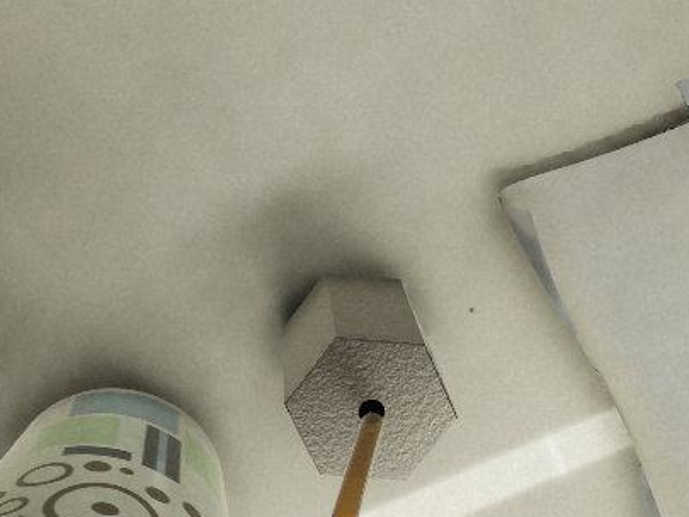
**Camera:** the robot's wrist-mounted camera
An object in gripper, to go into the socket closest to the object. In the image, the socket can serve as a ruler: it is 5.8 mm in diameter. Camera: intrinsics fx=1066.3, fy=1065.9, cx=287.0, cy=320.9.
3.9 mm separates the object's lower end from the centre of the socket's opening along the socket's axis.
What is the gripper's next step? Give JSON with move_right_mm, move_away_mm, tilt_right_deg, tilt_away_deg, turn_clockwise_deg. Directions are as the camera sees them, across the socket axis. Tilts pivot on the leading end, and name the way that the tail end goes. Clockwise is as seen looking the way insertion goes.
{"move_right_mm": 0.1, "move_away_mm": -0.4, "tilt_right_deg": 12, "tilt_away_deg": 3, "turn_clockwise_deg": 0}
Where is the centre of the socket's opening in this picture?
[371, 411]
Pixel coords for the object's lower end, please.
[373, 421]
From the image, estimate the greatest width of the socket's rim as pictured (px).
27 px
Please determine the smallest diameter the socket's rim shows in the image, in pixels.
24 px
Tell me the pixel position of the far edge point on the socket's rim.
[374, 423]
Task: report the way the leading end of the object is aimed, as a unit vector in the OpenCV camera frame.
[0.20, -0.33, 0.92]
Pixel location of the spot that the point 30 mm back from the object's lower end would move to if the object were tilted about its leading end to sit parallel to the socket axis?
[388, 491]
